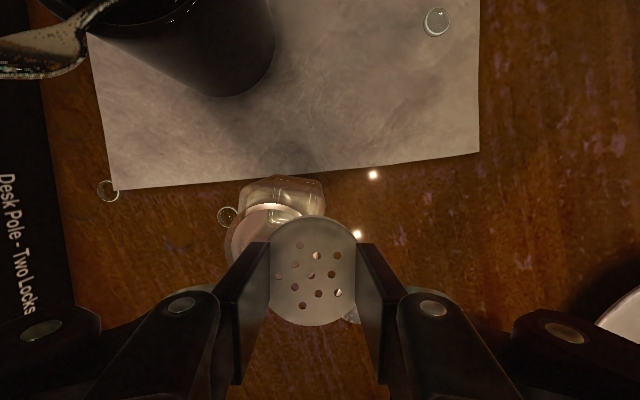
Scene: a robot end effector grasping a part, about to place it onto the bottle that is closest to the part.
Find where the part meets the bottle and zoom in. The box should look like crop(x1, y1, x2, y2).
crop(220, 90, 520, 390)
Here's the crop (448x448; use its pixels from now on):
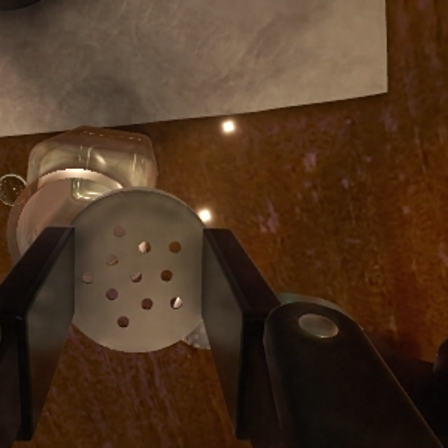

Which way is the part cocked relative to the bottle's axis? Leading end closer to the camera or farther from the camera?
farther

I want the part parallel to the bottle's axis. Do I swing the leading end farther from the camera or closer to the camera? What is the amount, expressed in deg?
closer, 6°

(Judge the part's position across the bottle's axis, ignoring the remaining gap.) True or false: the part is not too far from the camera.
False

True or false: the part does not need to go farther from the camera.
True

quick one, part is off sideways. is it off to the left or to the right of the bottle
to the right

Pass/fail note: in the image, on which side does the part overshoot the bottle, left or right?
Right
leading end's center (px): (137, 261)
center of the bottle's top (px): (76, 236)
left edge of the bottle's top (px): (6, 221)
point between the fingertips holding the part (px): (137, 262)
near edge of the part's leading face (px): (155, 188)
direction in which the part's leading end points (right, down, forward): [-0.02, -0.05, 1.00]
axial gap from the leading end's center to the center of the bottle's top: 3 mm
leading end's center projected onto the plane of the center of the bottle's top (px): (137, 257)
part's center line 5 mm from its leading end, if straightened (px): (137, 270)
